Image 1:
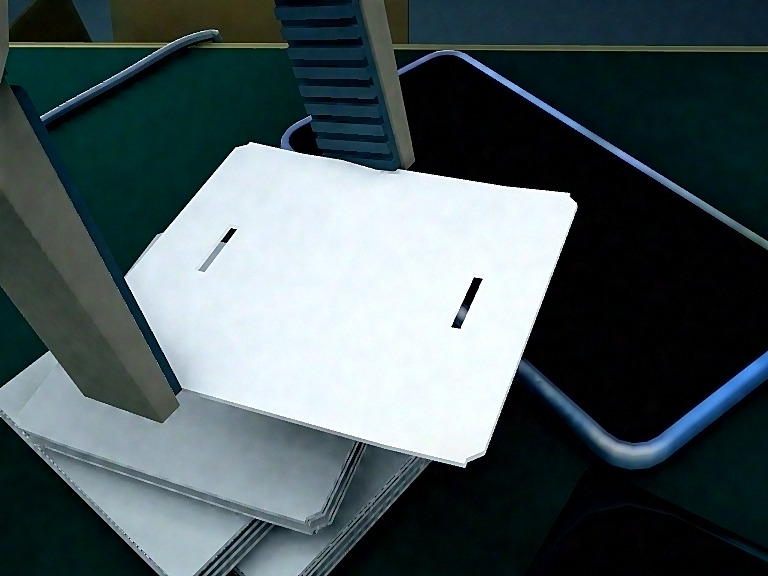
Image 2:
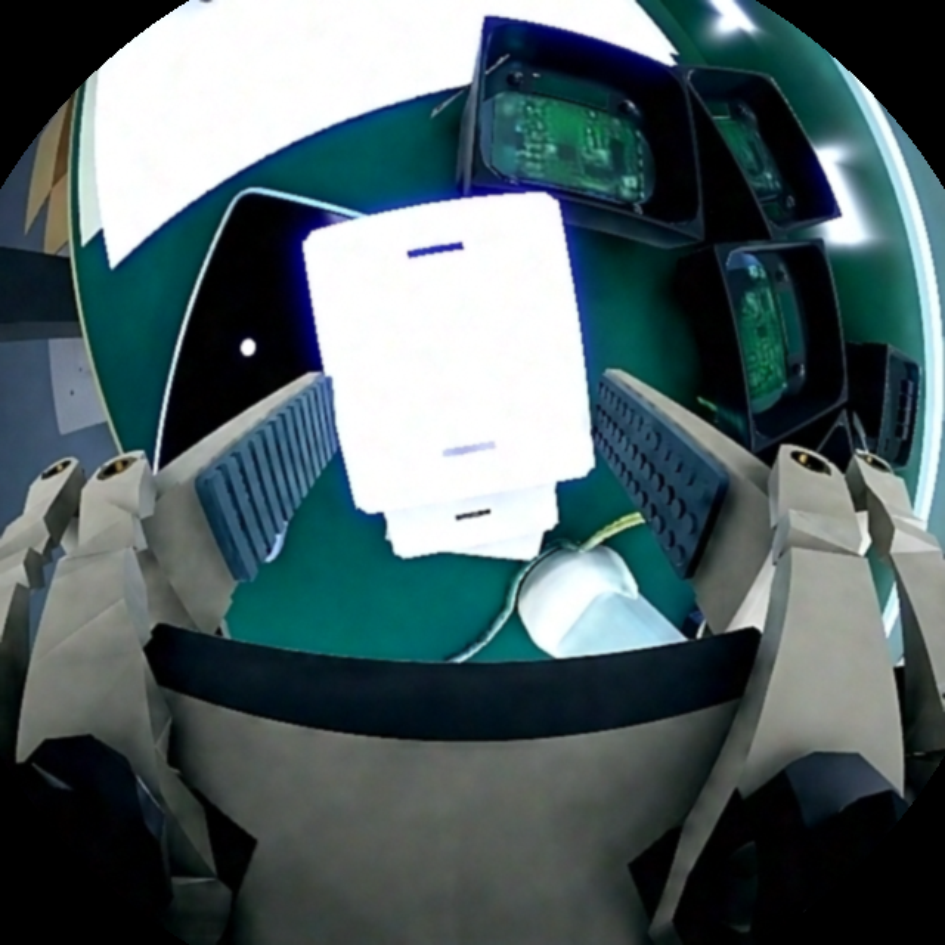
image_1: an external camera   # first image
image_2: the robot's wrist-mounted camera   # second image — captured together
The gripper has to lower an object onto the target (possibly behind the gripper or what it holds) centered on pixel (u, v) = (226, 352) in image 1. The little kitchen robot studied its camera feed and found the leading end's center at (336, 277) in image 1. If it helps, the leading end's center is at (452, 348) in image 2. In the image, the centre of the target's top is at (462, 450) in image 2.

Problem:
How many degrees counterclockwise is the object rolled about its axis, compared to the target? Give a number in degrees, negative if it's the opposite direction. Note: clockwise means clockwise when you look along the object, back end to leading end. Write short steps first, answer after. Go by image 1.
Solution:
Across its leading end, its midline runs from (191, 246) to (502, 312)
Matched to the target, that would run from (191, 246) to (502, 312)
So it's rolled about 0°
Answer: 0
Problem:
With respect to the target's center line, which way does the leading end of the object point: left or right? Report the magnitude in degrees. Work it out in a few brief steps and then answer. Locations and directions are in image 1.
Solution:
Leading end at (336, 277)
10 mm back along its center line: (328, 237)
If it were straight, that would be at (327, 239)
The difference has a component of 2.0 px right
At about 5.52 px/mm, that's 2.0 / 5.52 = 0.4 mm
Its back end leans asin(0.4 / 10) = 2° that way, so its leading end points left
Answer: 2° left
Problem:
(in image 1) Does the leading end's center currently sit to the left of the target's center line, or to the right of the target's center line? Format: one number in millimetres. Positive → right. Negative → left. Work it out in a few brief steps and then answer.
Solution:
Leading end at (336, 277), target at (226, 352)
Gap along the axis ≈ 36.4 mm
Pushed straight on, it lands at (363, 388)
Its miss has a component of 118.1 px right
Scale that way ≈ 4.44 px/mm
Offset = 118.1 / 4.44 = 26.6 mm
Answer: 26.6
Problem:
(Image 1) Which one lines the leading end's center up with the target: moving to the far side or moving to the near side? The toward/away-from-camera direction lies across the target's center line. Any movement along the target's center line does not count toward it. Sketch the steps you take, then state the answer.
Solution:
Image 1: leading end at (336, 277), target at (226, 352)
Image 2: leading end at (452, 348), target at (462, 450)
Let g be the gap along the axis, d the offset away from image 1's camera, and s the offset to the right in image 1
s ≈ 26.6 mm
In image 1 it looks 5.0 mm out along the axis: 0.66 g + 0.75 d - 0.07 s = 5.0
In image 2 it looks 6.8 mm across the axis (right is positive): -0.87 d - 0.49 s = 6.8
Solving: g = 36.3 mm, d = -22.8 mm
Answer: far side
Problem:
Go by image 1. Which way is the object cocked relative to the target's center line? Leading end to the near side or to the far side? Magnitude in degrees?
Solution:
3° to the near side
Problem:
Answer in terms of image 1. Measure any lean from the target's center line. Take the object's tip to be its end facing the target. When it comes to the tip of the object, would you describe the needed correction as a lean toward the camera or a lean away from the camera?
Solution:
Away
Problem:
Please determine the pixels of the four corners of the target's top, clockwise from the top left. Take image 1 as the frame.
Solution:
(162, 226), (431, 283), (315, 527), (8, 426)
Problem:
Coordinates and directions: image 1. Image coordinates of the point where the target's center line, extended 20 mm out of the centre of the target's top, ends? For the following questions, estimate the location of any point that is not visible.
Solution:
(202, 296)
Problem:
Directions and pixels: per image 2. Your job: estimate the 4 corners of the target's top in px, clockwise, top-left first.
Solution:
(348, 360), (537, 328), (559, 527), (396, 560)
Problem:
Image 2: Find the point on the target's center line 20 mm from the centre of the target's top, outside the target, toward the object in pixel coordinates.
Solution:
(468, 465)
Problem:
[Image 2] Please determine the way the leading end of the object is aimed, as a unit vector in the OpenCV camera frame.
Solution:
[-0.06, -0.30, 0.95]
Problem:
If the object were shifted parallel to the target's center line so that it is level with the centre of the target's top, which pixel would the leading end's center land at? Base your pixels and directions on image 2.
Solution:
(445, 352)
